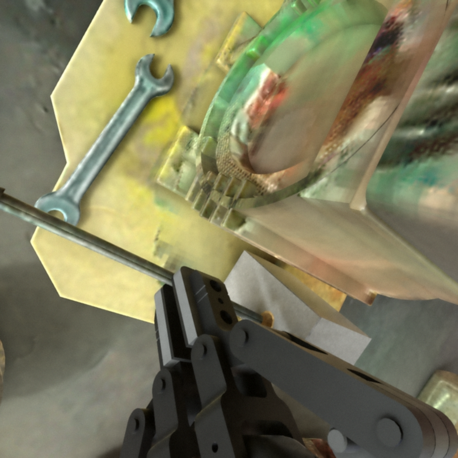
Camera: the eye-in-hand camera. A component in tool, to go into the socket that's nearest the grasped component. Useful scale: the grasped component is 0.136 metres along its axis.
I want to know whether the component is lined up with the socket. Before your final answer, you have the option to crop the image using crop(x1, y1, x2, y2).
crop(200, 270, 300, 370)
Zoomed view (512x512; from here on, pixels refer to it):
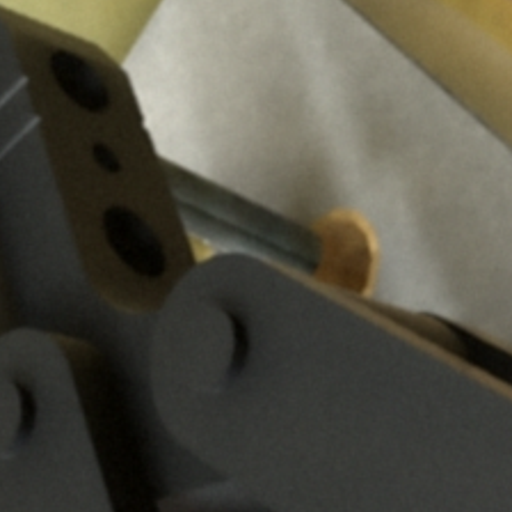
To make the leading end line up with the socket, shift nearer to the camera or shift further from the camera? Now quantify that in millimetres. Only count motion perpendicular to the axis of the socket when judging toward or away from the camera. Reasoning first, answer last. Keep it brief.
Leading end at (303, 255), socket at (334, 268)
Gap along the axis ≈ 0.2 mm
Pushed straight in, it lands at (304, 255)
Its miss has a component of 32.2 px further from the camera
Scale that way ≈ 6.69 px/mm
Offset = 32.2 / 6.69 = 4.8 mm
Answer: 4.8 mm nearer
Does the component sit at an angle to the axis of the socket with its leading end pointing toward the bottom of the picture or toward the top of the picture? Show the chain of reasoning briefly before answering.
Leading end at (303, 255)
10 mm back along its center line: (238, 225)
If it were straight, that would be at (236, 231)
The difference has a component of 6.3 px toward the top of the picture
At about 9.92 px/mm, that's 6.3 / 9.92 = 0.6 mm
Its tail end leans asin(0.6 / 10) = 3° that way, so its leading end points toward the bottom of the picture
Answer: Down
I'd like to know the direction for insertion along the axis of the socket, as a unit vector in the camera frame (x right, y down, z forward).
[0.74, 0.39, 0.54]
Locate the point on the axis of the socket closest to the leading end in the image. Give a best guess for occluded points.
(333, 267)
